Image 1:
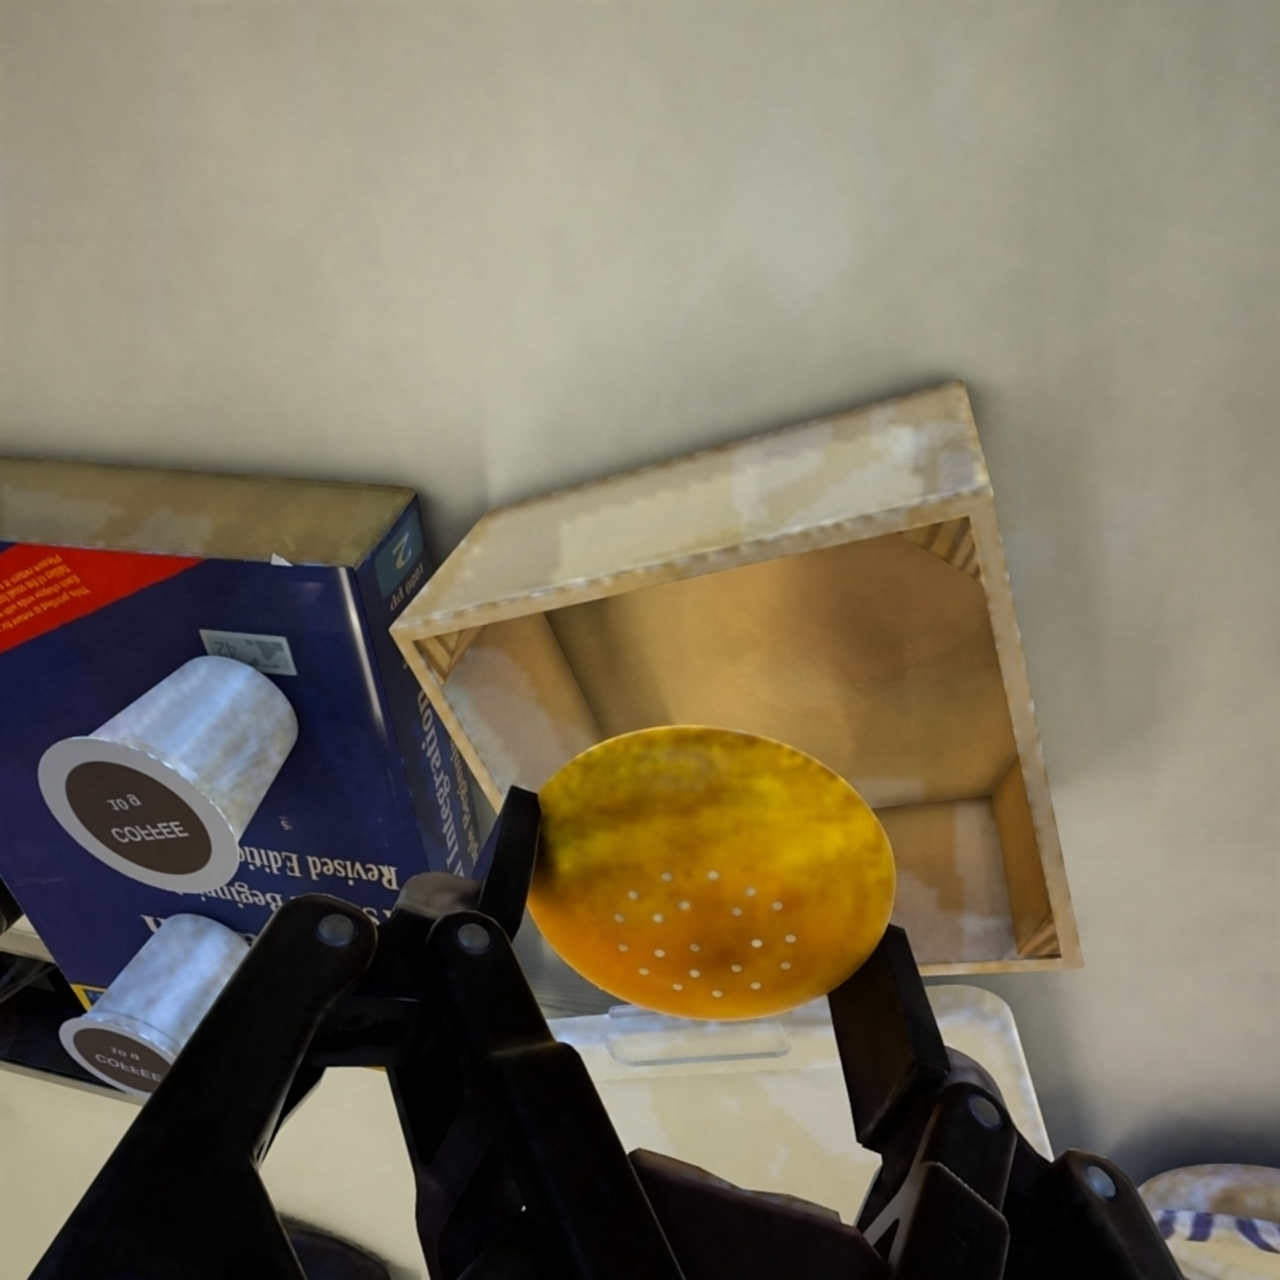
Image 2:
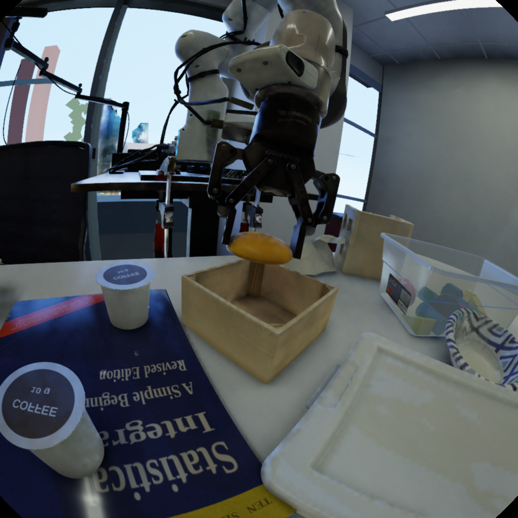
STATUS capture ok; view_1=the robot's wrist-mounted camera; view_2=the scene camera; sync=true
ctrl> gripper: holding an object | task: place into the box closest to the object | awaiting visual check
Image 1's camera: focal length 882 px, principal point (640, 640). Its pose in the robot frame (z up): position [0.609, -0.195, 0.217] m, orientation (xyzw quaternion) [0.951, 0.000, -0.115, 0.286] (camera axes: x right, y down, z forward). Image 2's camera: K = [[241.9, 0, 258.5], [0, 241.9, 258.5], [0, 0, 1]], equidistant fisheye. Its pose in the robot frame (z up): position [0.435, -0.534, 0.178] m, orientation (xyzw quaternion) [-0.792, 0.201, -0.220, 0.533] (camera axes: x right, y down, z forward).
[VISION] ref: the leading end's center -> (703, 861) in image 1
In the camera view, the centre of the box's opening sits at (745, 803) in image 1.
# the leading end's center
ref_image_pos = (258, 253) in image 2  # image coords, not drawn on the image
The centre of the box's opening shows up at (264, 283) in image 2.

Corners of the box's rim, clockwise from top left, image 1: (412, 639), (970, 511), (1063, 959), (609, 981)
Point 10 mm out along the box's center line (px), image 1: (740, 833)
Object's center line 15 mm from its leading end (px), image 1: (697, 921)
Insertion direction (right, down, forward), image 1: [0.22, -0.54, 0.81]
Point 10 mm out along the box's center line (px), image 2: (265, 275)
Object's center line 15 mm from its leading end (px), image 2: (261, 240)
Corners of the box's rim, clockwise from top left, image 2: (186, 276), (256, 256), (334, 287), (278, 330)
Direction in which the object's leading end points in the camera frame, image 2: [-0.20, 0.94, 0.28]
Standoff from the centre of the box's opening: 31 mm
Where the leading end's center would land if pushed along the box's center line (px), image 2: (255, 279)
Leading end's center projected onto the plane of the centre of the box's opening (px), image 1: (725, 761)
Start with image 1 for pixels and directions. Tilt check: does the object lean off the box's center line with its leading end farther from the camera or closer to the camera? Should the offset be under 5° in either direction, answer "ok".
ok
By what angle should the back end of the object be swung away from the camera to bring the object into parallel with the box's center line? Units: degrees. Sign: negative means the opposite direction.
1
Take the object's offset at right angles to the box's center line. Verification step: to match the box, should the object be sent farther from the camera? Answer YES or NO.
YES
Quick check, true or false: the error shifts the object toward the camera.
True
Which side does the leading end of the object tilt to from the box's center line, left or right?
Left
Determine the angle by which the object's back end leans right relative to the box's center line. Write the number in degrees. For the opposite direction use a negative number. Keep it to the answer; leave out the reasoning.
5
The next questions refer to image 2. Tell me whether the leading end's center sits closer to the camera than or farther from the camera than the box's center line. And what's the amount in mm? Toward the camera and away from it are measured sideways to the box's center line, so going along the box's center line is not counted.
7 mm farther
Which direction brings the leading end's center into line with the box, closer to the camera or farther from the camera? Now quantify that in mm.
7 mm closer
